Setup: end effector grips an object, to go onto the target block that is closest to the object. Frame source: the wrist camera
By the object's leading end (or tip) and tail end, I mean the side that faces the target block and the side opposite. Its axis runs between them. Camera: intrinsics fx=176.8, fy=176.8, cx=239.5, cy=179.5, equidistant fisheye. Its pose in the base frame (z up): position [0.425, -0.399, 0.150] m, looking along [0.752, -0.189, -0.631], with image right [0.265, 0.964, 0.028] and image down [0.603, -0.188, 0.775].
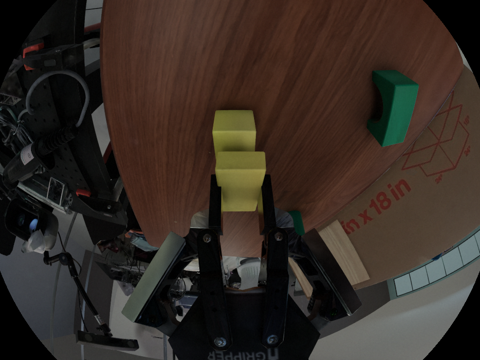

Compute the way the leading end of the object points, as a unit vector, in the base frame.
[-0.11, 0.04, -0.99]
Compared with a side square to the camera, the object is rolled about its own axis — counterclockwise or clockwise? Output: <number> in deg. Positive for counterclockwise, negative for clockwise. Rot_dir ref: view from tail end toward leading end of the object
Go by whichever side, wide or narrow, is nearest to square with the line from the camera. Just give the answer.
-2.3
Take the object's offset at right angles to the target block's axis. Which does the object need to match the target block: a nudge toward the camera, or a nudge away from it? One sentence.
It needs a nudge toward the camera.
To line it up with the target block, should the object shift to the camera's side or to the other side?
the camera's side
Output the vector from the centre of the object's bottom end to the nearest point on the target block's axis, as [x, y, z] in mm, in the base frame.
[-20.7, 2.2, 0.0]
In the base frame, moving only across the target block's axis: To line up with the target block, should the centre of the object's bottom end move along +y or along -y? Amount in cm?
0.2 cm +y
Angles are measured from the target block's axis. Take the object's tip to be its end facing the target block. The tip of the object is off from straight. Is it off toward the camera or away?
toward
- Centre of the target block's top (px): [234, 148]
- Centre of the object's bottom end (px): [240, 177]
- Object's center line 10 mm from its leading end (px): [240, 189]
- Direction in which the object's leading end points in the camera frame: [-0.02, -0.85, 0.53]
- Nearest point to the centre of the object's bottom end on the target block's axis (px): [234, 157]
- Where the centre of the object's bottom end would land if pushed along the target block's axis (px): [239, 168]
